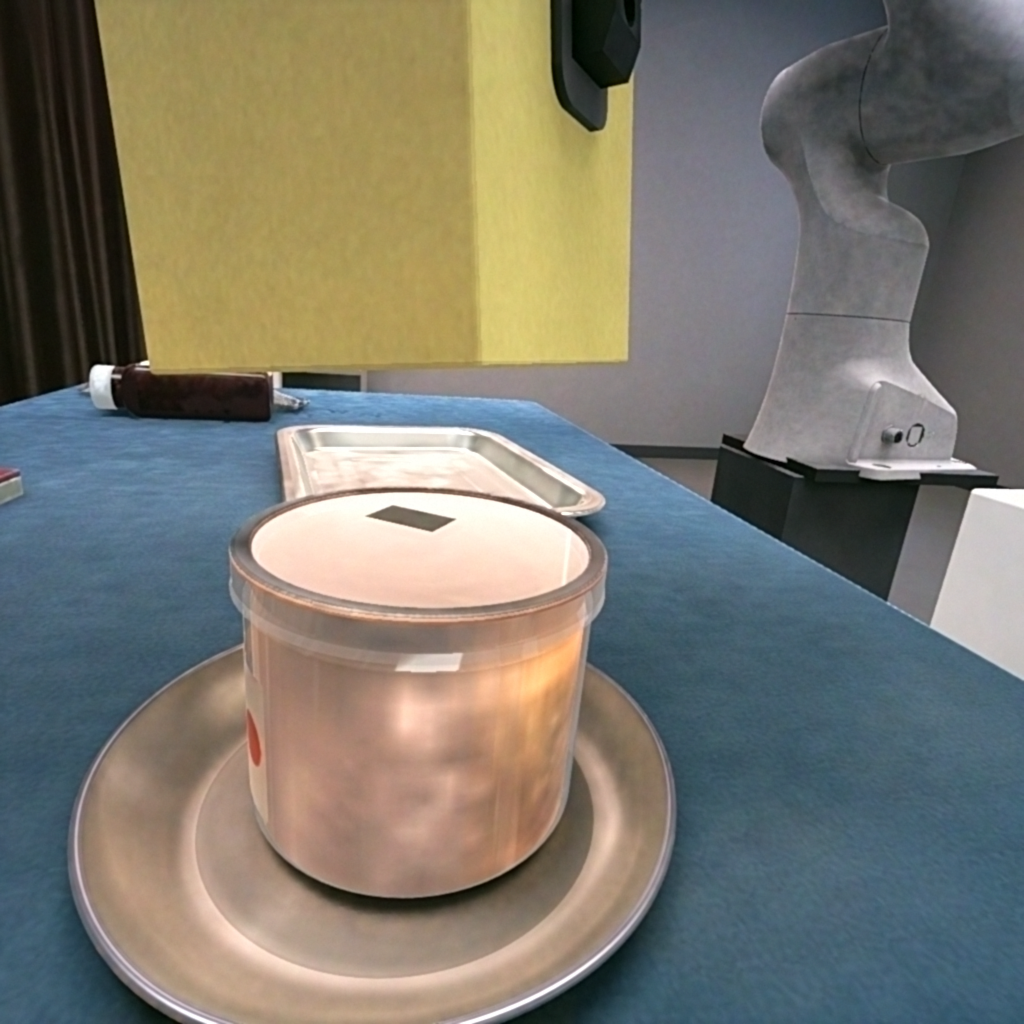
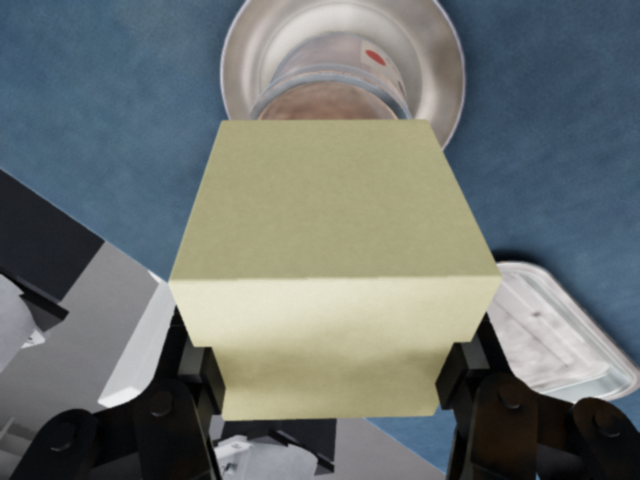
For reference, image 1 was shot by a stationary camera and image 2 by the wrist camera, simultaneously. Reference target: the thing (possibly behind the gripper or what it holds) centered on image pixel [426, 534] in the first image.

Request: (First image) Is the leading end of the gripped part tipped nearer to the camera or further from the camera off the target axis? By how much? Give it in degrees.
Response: nearer, 5 deg
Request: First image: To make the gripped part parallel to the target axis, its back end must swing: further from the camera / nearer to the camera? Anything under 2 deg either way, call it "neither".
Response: nearer
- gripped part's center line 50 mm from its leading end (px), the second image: (329, 304)
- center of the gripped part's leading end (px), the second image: (323, 201)
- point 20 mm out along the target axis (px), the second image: (324, 185)
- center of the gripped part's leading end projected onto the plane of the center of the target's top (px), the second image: (330, 153)
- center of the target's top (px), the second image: (328, 161)
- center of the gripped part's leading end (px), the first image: (417, 368)
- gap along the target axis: 37.3 mm
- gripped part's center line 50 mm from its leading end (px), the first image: (402, 95)
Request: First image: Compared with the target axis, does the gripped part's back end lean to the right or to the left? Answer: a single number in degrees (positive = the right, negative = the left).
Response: -5
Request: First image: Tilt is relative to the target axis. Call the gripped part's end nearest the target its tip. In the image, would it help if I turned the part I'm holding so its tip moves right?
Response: No
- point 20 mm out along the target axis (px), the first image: (430, 448)
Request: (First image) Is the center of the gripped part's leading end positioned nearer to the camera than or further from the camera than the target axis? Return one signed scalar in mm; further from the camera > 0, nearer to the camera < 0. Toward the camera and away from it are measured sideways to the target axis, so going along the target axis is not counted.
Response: -3.1
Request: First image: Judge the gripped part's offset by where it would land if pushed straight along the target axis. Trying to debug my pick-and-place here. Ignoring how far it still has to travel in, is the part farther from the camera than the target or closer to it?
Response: Closer
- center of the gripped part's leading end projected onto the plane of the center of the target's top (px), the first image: (410, 538)
